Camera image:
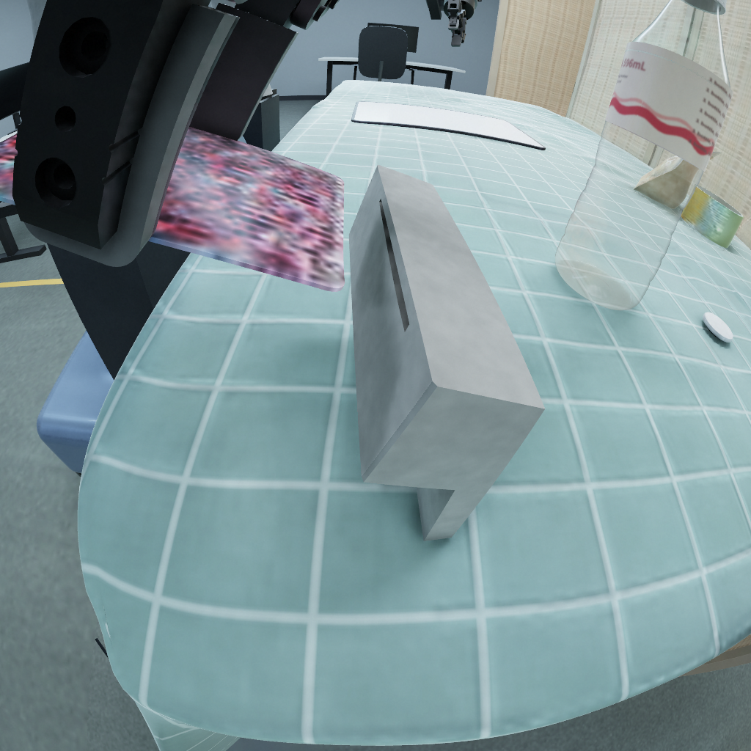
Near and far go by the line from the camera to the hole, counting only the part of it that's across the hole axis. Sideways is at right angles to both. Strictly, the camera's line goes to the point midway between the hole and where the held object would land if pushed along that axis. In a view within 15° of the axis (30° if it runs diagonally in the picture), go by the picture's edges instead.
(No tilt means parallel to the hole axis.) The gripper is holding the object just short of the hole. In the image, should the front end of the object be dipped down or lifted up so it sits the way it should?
up

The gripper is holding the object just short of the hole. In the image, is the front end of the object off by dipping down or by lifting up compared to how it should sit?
down

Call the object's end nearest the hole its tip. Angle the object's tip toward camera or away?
toward

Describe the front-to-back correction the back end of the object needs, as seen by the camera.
Leaning away from the camera

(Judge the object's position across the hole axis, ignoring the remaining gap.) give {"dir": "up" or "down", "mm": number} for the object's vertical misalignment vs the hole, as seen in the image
{"dir": "up", "mm": 2.7}

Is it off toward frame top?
Yes

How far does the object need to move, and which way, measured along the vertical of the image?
2.7 mm toward the bottom
